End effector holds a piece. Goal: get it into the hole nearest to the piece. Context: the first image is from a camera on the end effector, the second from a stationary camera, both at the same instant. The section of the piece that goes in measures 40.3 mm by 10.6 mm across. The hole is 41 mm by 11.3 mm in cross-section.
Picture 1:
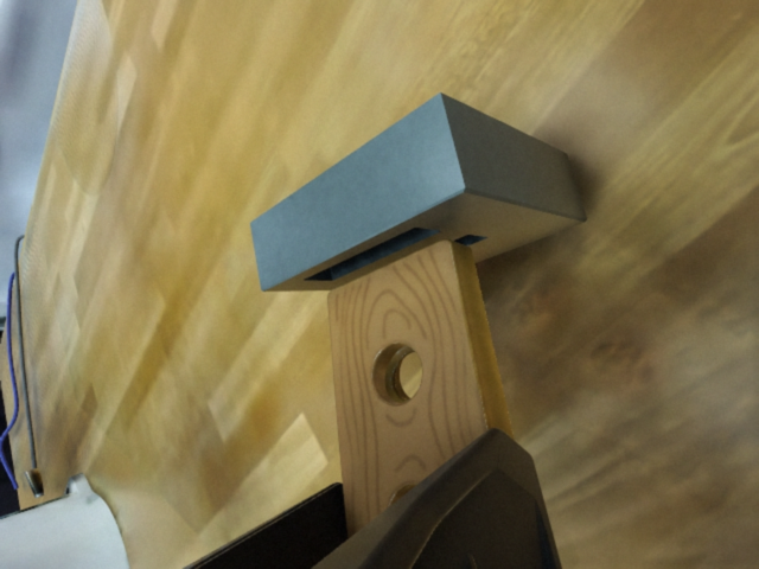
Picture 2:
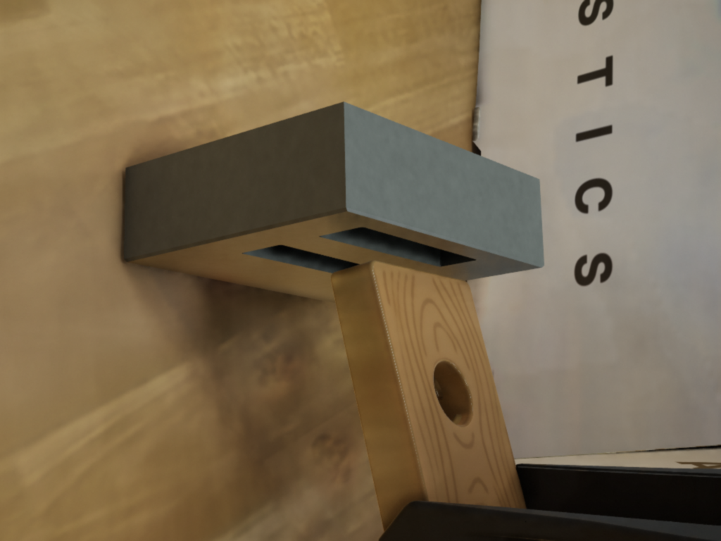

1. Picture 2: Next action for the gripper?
Swing the piece's back end 11 deg left and 3 deg away from the camera, pivoting on its leading end. Turn it 4 deg counterclockwise, as seen from its back end. Shift the piece 5.8 mm towards the camera. Then guide it straight in.

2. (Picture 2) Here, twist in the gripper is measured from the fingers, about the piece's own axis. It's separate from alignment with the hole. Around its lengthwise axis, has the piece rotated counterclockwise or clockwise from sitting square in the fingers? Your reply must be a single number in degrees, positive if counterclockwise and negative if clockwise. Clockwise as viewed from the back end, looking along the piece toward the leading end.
0
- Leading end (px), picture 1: (392, 267)
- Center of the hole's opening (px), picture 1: (367, 257)
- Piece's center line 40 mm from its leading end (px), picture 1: (417, 429)
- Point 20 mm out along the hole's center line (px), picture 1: (383, 333)
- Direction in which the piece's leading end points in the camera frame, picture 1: [-0.13, -0.92, 0.36]
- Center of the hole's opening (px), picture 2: (402, 248)
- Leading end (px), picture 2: (403, 273)
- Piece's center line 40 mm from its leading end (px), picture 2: (445, 458)
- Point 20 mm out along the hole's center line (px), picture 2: (405, 343)
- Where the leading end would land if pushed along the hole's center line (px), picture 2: (402, 254)
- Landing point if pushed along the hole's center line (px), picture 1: (389, 252)
